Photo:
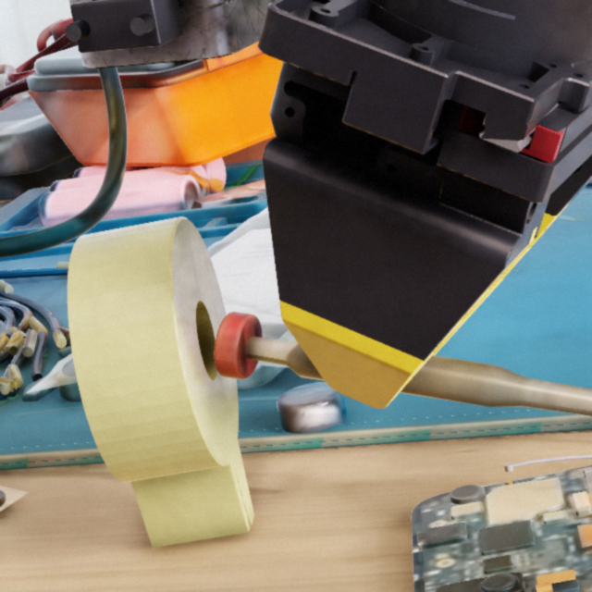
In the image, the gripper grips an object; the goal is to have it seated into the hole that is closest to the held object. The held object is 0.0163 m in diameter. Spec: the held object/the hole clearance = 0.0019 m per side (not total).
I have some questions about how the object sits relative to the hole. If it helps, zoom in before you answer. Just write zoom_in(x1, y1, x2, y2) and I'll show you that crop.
zoom_in(170, 230, 360, 420)
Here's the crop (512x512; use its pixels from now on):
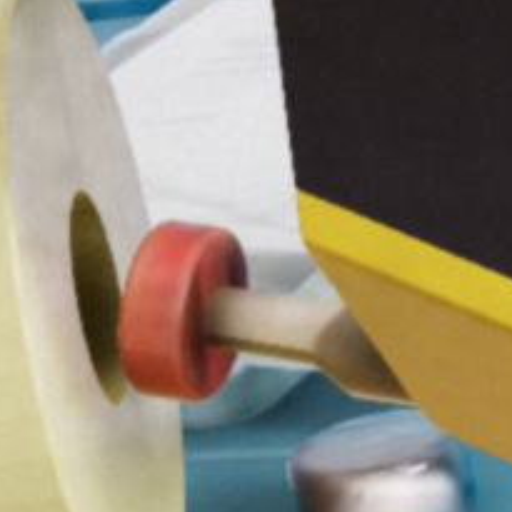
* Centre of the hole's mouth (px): (99, 297)
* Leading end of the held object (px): (152, 306)
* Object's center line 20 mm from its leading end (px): (352, 338)
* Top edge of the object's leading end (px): (161, 218)
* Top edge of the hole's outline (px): (80, 189)
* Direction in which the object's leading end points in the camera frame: [-0.92, -0.14, 0.36]
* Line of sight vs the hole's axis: 78°
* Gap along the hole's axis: 5.1 mm
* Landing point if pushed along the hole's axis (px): (98, 315)
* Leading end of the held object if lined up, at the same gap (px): (152, 288)
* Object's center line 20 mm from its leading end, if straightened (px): (363, 268)
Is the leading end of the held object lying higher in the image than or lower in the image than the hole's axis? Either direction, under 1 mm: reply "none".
Lower
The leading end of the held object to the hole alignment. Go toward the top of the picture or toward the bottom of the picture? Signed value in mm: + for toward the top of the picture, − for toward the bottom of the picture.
1.6
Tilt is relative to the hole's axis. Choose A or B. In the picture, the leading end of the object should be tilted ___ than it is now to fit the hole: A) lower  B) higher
A
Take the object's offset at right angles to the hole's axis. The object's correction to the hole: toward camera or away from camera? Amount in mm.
Away from camera, 1.7 mm.
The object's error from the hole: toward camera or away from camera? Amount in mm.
Toward camera, 1.7 mm.
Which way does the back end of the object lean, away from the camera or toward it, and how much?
Toward the camera, 12 degrees.
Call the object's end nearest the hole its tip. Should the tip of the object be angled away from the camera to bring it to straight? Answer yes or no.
no
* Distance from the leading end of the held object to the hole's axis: 2.4 mm
